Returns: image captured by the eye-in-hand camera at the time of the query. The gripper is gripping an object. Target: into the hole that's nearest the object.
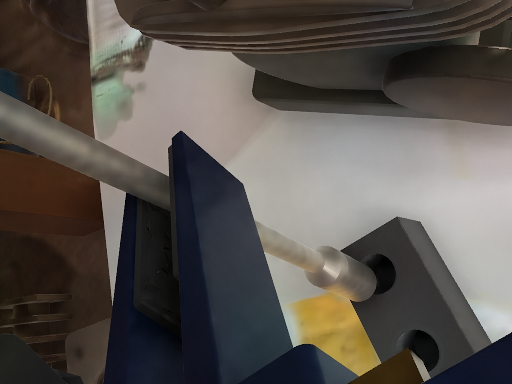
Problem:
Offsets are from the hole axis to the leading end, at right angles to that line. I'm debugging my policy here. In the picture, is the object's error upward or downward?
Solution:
Downward

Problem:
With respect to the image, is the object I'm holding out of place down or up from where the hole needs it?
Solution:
down

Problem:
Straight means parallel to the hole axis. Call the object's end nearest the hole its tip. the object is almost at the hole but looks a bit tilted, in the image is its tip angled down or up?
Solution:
its tip is angled down.

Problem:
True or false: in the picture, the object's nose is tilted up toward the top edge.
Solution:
False

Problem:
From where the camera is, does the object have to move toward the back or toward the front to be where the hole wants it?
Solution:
front
